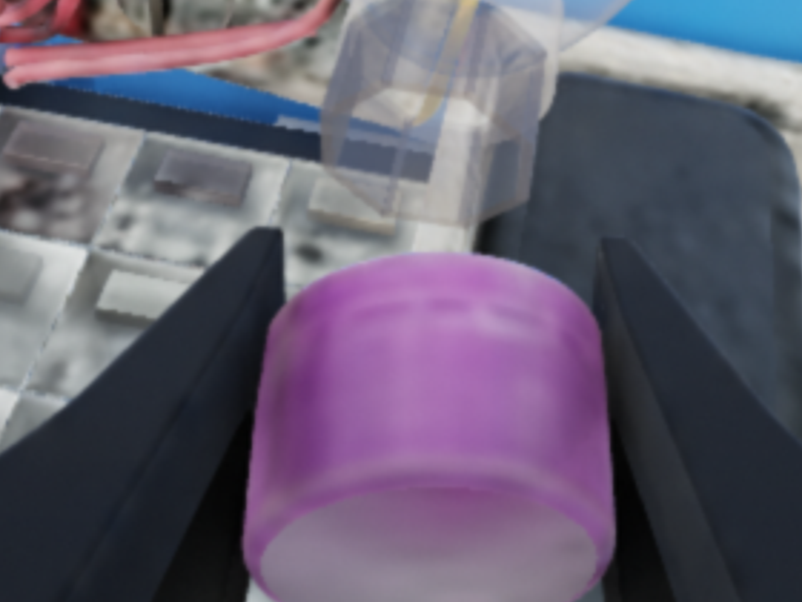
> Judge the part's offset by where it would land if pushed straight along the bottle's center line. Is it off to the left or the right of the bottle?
right
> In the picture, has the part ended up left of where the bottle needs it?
No
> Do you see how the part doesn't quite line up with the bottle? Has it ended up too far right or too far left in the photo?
It's ended up too far right.
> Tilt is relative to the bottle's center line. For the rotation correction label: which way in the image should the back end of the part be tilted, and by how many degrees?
Left, 10°
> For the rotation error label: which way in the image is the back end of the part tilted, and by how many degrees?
Right, 10°
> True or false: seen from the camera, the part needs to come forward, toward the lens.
False
